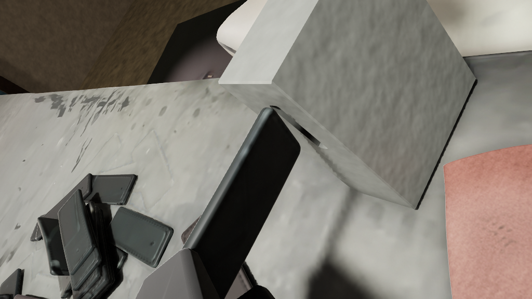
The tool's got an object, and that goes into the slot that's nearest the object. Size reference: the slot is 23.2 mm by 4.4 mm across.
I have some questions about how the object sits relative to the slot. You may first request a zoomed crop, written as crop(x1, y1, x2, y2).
crop(140, 0, 420, 280)
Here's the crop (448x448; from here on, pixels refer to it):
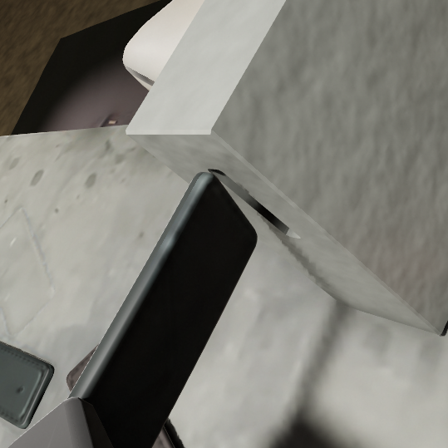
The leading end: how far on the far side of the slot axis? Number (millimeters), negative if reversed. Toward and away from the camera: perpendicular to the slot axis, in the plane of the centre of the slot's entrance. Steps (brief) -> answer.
Leading end at (232, 202), slot at (255, 205)
Gap along the axis ≈ 2.8 mm
Pushed straight in, it lands at (240, 189)
Its miss has a component of 6.8 px to the near side
Scale that way ≈ 1.58 px/mm
Offset = 6.8 / 1.58 = 4.3 mm
Answer: -4.3
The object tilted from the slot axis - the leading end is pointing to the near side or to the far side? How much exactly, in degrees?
Far side, 5°
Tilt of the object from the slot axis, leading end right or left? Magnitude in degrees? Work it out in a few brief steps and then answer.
Leading end at (232, 202)
30 mm back along its center line: (145, 360)
If it were straight, that would be at (145, 360)
The difference has a component of 0.7 px right
At about 6.28 px/mm, that's 0.7 / 6.28 = 0.1 mm
Its rear end leans asin(0.1 / 30) = 0° that way
Answer: 0°
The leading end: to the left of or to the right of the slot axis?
Left
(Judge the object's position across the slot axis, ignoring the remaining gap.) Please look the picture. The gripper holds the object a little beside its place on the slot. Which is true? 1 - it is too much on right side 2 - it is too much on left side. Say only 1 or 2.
2
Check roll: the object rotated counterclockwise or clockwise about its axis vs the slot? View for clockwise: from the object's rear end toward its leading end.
Clockwise
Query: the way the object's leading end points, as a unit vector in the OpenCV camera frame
[0.47, -0.84, 0.27]
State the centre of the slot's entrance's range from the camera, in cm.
11.0 cm
